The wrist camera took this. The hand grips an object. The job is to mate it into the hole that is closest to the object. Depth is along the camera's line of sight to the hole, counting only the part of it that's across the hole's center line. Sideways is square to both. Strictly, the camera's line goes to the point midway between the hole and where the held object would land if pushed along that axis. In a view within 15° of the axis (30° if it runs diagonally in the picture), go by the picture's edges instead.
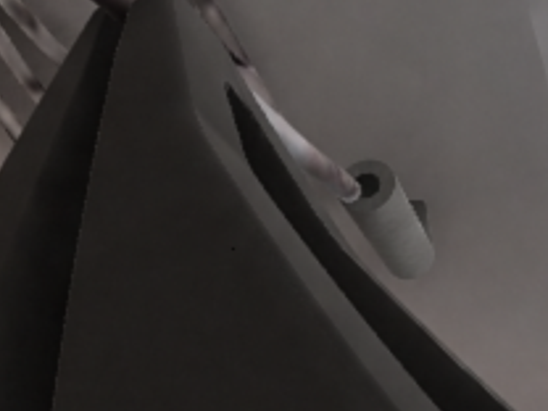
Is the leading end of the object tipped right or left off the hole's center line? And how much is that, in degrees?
Right, 8°
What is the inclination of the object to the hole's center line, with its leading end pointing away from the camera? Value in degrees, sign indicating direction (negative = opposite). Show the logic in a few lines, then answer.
Leading end at [349, 191]
50 mm back along its center line: [242, 110]
If it were straight, that would be at [259, 48]
The difference has a component of 40.2 px towards the camera
At about 4.9 px/mm, that's 40.2 / 4.9 = 8.2 mm
Its tail end leans asin(8.2 / 50) = 9° that way, so its leading end points away from the camera
Answer: 9
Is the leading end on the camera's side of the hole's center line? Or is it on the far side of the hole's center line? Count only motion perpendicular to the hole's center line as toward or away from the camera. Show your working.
Leading end at [349, 191], hole at [365, 185]
Gap along the axis ≈ 4.0 mm
Pushed straight in, it lands at [355, 199]
Its miss has a component of 6.3 px towards the camera
Scale that way ≈ 4.02 px/mm
Offset = 6.3 / 4.02 = 1.6 mm
Answer: Camera's side
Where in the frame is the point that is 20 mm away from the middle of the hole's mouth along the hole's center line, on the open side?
[338, 139]
